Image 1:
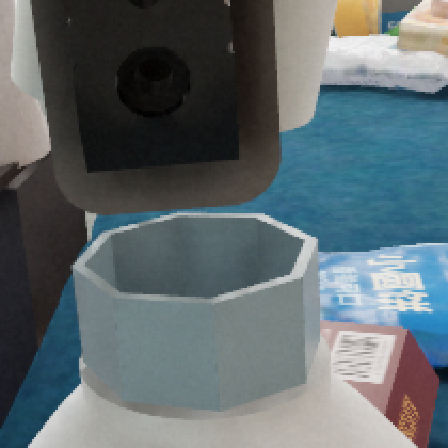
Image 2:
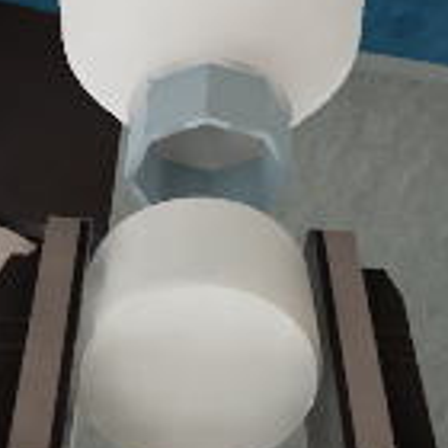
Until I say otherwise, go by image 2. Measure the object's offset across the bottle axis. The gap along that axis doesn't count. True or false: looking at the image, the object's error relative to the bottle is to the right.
False
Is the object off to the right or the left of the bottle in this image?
The left
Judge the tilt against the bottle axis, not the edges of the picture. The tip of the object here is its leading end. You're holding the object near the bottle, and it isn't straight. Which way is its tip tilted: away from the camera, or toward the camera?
away
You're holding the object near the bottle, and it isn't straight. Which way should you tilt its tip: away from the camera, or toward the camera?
toward
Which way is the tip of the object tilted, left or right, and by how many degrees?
Left, 2 degrees
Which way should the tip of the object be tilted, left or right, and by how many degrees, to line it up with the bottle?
Right, 2 degrees
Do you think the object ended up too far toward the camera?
No
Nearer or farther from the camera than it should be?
farther
